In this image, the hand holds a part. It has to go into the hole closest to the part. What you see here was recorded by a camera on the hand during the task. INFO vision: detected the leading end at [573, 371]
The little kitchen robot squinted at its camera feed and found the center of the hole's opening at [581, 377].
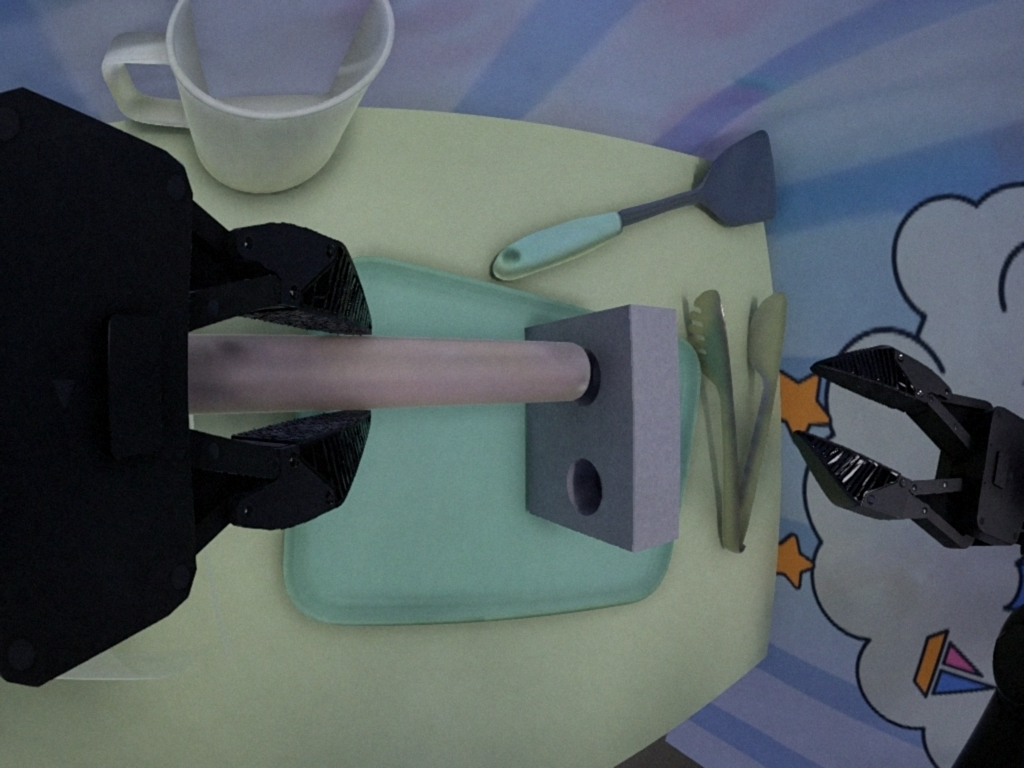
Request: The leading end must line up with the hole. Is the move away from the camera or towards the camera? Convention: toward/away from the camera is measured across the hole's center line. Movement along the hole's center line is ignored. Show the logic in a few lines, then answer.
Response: Leading end at [573, 371], hole at [581, 377]
Gap along the axis ≈ 13.7 mm
Pushed straight in, it lands at [593, 371]
Its miss has a component of 12.3 px towards the camera
Scale that way ≈ 1.11 px/mm
Offset = 12.3 / 1.11 = 11.1 mm
=> away
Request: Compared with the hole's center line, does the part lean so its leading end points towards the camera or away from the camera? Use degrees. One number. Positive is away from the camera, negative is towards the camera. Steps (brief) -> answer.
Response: If it were straight, the part would be seen about 54° from end-on
It's seen about 50° from end-on
Its rear end leans 54 - 50 = 4° towards the camera, so its leading end points away from the camera
=> 4
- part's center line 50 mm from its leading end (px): [489, 371]
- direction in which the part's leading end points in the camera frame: [0.84, -0.02, 0.54]
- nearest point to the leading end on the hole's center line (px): [561, 377]
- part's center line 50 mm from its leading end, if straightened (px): [486, 372]
